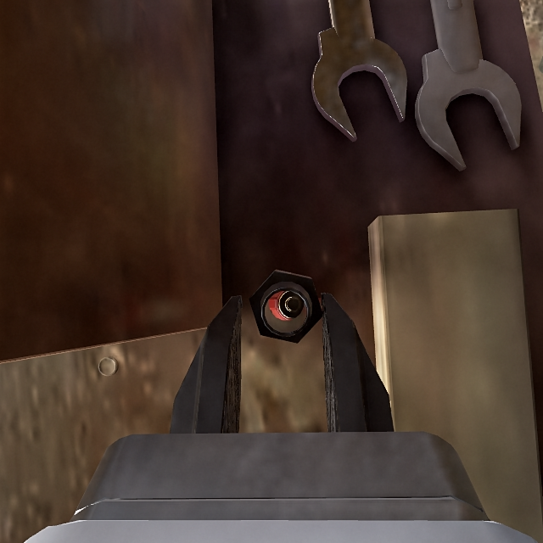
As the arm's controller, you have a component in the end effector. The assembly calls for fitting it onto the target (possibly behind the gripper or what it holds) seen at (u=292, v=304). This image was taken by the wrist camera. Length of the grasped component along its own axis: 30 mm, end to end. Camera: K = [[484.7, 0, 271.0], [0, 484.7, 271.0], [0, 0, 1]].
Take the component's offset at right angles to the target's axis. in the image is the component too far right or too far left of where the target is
too far left
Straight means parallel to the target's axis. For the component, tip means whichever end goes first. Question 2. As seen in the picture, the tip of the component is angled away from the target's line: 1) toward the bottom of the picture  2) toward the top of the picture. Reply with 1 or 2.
2
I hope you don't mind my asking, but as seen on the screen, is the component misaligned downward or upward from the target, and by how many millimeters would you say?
Upward, 0.6 mm
